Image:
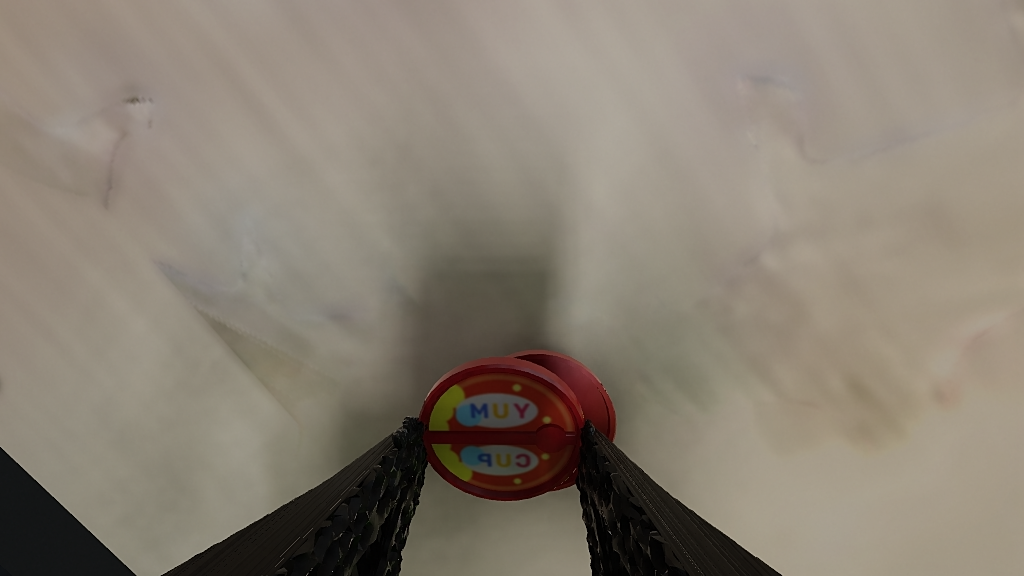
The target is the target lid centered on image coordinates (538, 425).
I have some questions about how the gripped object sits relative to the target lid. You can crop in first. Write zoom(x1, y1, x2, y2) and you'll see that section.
zoom(280, 206, 650, 576)
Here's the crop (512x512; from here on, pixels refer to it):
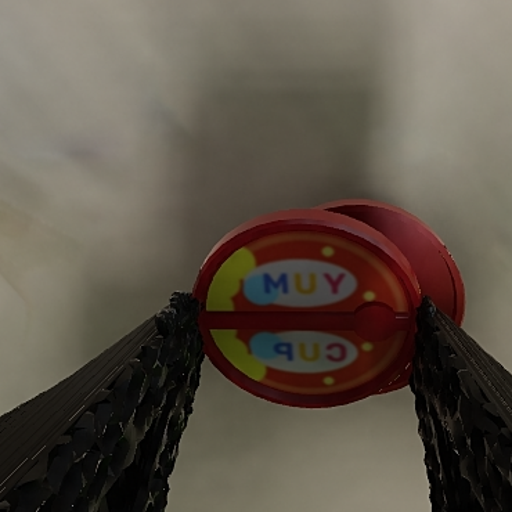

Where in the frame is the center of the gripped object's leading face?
(307, 308)

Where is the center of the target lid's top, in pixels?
(357, 304)

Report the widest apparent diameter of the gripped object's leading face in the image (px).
226

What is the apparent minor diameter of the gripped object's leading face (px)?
182

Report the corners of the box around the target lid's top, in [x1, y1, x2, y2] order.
[252, 204, 463, 396]

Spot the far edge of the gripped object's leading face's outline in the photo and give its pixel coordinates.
(306, 392)

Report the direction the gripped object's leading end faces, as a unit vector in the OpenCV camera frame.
[0.05, -0.30, 0.95]

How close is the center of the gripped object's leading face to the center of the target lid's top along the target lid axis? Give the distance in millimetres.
6.9 mm

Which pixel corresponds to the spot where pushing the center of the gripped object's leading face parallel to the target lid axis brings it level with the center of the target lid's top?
(309, 290)

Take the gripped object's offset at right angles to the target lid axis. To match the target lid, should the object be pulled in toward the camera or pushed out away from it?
Pushed out

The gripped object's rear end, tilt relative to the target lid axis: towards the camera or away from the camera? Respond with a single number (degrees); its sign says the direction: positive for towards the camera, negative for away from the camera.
-8.3

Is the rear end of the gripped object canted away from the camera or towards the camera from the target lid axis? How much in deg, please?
8.3° away

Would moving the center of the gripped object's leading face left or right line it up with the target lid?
right

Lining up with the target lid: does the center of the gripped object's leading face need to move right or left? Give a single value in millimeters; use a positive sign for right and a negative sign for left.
11.4
